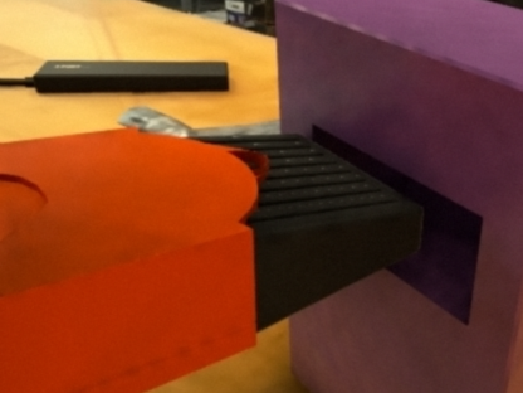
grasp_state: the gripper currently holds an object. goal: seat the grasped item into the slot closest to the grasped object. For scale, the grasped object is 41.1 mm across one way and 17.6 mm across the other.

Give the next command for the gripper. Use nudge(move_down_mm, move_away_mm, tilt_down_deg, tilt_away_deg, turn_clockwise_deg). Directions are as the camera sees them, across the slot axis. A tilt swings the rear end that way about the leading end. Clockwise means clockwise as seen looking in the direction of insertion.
nudge(7.3, -2.5, 5, -1, 2)
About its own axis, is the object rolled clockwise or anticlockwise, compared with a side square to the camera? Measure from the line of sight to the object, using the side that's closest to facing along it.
Clockwise
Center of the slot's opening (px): (383, 217)
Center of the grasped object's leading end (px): (355, 185)
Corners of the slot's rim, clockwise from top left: (310, 122), (483, 217), (468, 326), (312, 217)
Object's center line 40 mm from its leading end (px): (101, 247)
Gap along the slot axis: 1.5 mm
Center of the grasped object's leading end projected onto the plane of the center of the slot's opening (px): (362, 182)
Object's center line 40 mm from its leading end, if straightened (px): (110, 269)
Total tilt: 5°
